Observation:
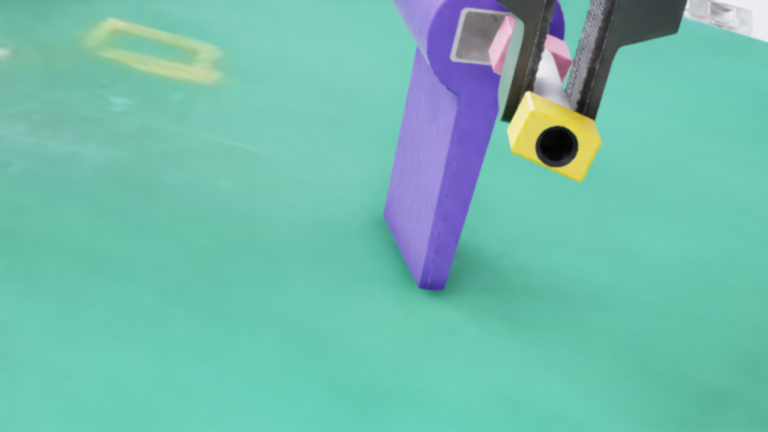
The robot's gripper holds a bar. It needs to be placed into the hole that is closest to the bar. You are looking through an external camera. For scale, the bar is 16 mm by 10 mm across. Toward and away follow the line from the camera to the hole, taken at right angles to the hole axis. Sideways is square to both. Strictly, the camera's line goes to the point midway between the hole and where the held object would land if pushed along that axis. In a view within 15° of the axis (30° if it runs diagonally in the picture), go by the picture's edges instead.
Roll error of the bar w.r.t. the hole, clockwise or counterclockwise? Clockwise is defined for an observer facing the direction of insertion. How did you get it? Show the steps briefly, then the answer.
Across its leading end, its midline runs from (496, 33) to (558, 61)
Matched to the hole, that would run from (493, 40) to (560, 53)
So it's rolled about 14° clockwise
=> clockwise
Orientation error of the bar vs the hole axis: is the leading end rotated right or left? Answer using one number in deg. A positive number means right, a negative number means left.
4
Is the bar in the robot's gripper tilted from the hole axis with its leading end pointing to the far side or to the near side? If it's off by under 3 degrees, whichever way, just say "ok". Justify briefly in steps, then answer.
If it were straight, the bar would be seen about 31° from end-on
It's seen about 14° from end-on
Its rear end leans 31 - 14 = 17° to the near side, so its leading end points to the far side
=> far side
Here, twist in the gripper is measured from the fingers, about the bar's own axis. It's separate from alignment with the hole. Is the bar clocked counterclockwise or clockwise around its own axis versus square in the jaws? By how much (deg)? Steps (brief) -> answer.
Across its leading end, its midline runs from (496, 33) to (558, 61)
Square in the fingers, that would run from (494, 39) to (560, 54)
So it's rolled about 12° clockwise
=> clockwise, 12 degrees
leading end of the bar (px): (527, 47)
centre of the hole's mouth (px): (496, 38)
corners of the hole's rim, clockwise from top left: (466, 10), (539, 18), (526, 65), (454, 58)
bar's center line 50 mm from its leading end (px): (543, 103)
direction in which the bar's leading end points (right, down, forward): [-0.02, -0.30, 0.95]
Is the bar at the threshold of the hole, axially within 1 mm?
no
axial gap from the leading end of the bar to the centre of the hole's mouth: 7.6 mm
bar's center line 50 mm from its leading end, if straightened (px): (593, 144)
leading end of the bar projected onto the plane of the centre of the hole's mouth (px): (518, 33)
